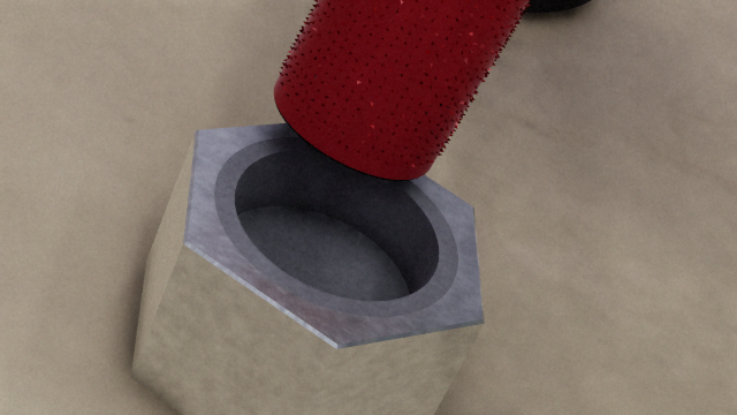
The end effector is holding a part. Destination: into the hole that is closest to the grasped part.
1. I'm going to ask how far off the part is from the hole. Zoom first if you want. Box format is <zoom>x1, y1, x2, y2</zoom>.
<zoom>160, 0, 560, 400</zoom>
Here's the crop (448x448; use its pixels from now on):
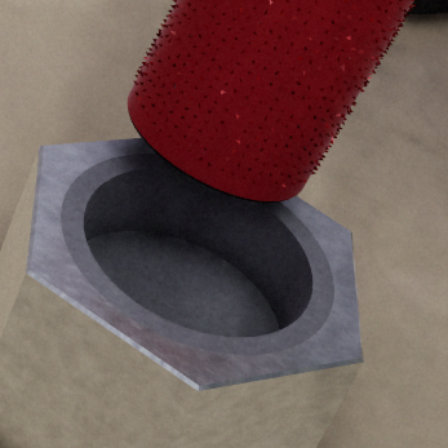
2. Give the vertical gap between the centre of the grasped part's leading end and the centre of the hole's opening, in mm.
6.5 mm
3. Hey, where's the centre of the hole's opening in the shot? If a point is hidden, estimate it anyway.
(199, 249)
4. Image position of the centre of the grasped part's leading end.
(215, 142)
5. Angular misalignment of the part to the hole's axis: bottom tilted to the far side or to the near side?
Near side
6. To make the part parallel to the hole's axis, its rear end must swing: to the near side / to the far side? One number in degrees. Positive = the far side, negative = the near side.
-8
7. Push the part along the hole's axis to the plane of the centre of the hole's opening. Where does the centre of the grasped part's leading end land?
(203, 168)
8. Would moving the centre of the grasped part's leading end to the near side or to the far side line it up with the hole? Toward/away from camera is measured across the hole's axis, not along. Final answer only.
Near side
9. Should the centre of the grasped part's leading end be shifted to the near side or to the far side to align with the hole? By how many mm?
Near side, 24.0 mm
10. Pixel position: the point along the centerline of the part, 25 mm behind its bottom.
(274, 36)
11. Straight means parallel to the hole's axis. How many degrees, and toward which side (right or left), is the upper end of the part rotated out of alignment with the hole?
4° to the right
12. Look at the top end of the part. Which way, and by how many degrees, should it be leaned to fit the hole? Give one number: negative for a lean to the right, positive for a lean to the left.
+4°
